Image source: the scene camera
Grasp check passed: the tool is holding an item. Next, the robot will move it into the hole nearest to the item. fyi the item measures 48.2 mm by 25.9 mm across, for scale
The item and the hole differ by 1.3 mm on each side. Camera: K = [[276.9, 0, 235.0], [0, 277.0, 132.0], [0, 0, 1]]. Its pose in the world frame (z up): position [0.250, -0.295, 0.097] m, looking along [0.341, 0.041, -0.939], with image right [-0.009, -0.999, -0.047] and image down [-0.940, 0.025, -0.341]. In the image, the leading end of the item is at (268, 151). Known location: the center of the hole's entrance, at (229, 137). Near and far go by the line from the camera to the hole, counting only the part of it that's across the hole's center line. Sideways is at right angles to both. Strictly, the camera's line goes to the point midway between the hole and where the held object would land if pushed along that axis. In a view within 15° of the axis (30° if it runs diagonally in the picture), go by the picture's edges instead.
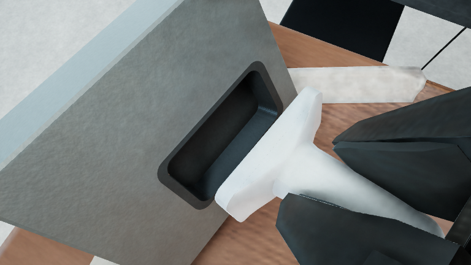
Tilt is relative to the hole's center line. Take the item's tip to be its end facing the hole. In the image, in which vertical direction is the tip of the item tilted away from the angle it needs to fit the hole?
Up

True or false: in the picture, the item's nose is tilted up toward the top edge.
True

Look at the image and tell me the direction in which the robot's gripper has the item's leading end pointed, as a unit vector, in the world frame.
[0.64, 0.73, -0.23]

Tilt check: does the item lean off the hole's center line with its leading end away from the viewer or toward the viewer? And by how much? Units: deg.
toward, 16°

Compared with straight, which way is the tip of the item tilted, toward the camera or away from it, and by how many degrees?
Toward the camera, 16°

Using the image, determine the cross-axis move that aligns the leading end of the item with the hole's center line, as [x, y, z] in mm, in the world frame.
[-1.5, 1.2, 0.0]

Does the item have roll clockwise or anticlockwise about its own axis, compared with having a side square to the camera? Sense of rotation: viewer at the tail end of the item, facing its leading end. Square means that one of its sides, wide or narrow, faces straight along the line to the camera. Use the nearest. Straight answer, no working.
clockwise
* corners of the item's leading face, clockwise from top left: (309, 79), (309, 119), (231, 215), (209, 196)
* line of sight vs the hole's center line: 45°
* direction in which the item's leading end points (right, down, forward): [-0.73, -0.50, 0.47]
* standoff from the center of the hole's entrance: 19.1 mm
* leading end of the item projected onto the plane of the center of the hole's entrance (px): (232, 133)
